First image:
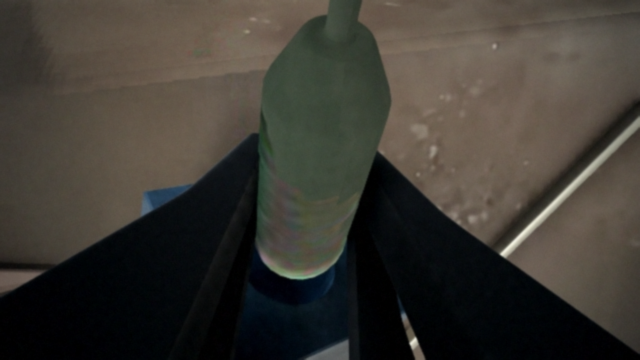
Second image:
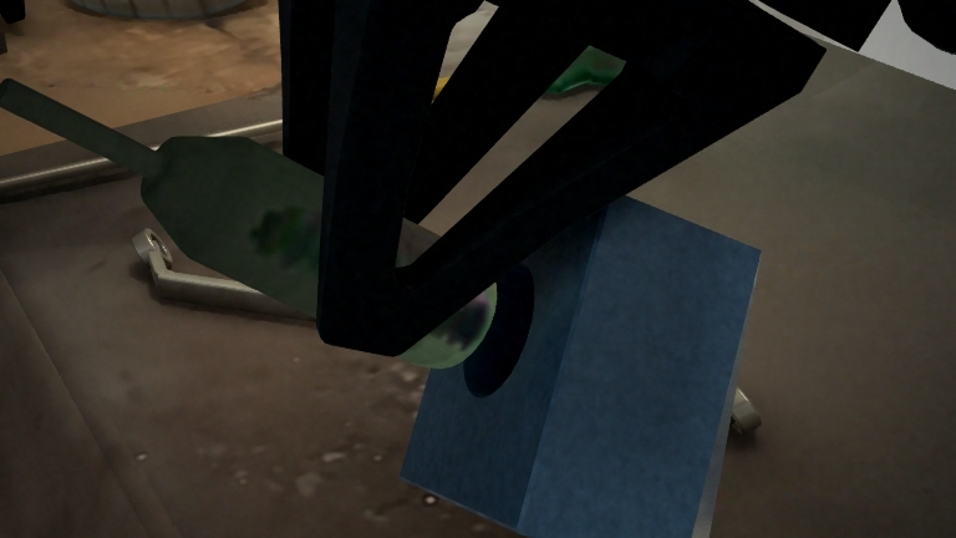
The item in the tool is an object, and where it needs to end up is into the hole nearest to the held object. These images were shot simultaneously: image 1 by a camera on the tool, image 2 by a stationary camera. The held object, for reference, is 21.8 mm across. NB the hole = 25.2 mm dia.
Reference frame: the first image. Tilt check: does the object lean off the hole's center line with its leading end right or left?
Right
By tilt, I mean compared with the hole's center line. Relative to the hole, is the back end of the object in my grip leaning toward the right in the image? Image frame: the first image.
No
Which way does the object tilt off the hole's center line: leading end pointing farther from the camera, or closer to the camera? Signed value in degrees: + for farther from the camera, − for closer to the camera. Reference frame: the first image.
15
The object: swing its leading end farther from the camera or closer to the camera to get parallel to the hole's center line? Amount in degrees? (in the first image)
Closer, 15 deg
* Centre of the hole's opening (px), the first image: (288, 260)
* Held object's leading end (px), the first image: (297, 241)
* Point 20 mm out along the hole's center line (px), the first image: (312, 208)
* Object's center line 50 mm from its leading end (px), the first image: (328, 87)
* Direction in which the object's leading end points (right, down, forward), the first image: [-0.13, 0.58, 0.80]
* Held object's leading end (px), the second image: (458, 315)
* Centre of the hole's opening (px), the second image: (497, 328)
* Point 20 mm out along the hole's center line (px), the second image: (396, 295)
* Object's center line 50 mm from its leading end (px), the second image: (214, 195)
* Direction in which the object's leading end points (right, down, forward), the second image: [0.71, 0.38, 0.59]
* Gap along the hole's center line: 8.0 mm
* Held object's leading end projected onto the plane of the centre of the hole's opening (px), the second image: (497, 328)
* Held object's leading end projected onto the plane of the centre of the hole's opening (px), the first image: (288, 260)
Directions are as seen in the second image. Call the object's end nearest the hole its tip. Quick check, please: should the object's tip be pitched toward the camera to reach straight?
Yes
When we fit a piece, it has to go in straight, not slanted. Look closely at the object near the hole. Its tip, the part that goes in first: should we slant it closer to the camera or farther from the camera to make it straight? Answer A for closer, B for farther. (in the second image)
A
